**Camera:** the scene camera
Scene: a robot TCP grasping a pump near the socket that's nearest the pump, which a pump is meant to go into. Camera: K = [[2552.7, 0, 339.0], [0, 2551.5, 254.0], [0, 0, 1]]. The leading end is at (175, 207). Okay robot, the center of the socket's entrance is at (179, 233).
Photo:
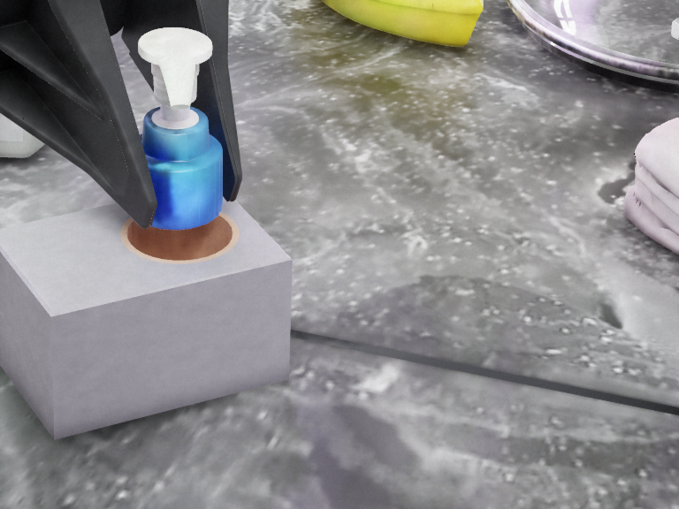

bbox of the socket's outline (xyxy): [127, 206, 232, 260]
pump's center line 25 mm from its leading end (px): (175, 138)
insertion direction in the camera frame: [-0.03, 0.86, 0.51]
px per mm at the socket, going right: 3.1
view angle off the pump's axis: 60°
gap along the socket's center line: 8.1 mm
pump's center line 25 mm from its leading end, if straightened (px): (175, 138)

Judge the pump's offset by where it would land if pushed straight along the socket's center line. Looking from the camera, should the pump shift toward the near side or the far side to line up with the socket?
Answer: Near side

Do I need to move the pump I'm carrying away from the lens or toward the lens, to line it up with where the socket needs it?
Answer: I need to move it toward the lens.

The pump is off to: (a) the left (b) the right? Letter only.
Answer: a

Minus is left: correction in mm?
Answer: 1.5 mm

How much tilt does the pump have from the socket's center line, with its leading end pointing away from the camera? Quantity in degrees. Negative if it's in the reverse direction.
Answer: 0
